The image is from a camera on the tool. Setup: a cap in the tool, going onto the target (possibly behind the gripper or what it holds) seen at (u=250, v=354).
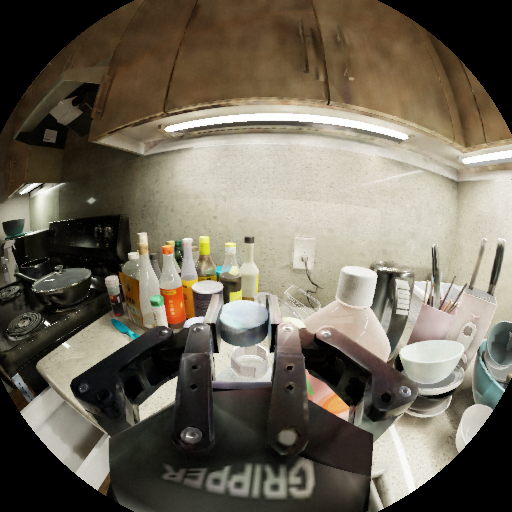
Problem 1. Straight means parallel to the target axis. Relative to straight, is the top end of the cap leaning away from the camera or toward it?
It leans 5 degrees toward the camera.
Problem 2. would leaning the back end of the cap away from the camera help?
yes
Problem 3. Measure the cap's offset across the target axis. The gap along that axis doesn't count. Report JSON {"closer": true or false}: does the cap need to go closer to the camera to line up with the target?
{"closer": true}
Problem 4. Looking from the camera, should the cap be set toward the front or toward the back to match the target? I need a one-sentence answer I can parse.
It should be set toward the front.
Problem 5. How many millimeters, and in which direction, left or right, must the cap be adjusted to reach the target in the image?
4.8 mm, right
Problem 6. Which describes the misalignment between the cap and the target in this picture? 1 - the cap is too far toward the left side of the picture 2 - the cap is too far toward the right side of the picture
1
